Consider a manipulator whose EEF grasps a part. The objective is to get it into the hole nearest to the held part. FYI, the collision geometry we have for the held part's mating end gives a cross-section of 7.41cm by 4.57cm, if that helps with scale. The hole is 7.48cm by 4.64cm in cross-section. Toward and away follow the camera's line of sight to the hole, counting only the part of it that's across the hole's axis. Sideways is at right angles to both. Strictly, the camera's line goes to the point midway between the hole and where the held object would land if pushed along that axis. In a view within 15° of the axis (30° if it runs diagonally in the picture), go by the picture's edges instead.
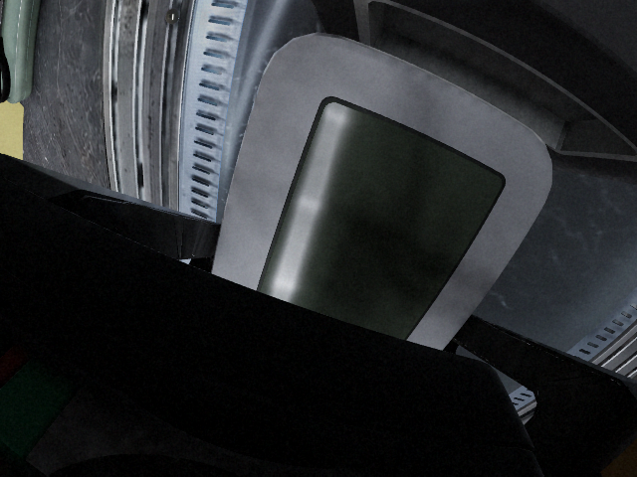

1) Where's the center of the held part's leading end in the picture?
(427, 80)
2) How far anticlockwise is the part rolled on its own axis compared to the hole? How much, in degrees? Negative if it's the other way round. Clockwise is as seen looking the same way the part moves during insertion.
-7
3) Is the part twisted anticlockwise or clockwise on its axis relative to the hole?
Clockwise
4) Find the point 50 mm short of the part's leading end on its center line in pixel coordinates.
(358, 232)
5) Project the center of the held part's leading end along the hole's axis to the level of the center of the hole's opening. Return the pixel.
(434, 61)
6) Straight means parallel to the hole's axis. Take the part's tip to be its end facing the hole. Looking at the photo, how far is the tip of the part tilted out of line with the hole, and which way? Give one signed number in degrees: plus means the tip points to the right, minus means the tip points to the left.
3°
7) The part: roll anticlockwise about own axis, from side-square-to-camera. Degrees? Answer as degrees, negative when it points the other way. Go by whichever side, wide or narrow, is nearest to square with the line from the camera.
-11
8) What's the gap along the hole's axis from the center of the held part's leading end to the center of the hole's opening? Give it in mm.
6.1 mm
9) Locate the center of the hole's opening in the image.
(495, 89)
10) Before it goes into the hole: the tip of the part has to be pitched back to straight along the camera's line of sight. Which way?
Away from the lens
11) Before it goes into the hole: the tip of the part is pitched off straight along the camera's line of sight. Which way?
Toward the lens
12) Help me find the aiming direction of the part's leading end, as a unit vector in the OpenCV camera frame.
[0.34, -0.82, -0.46]
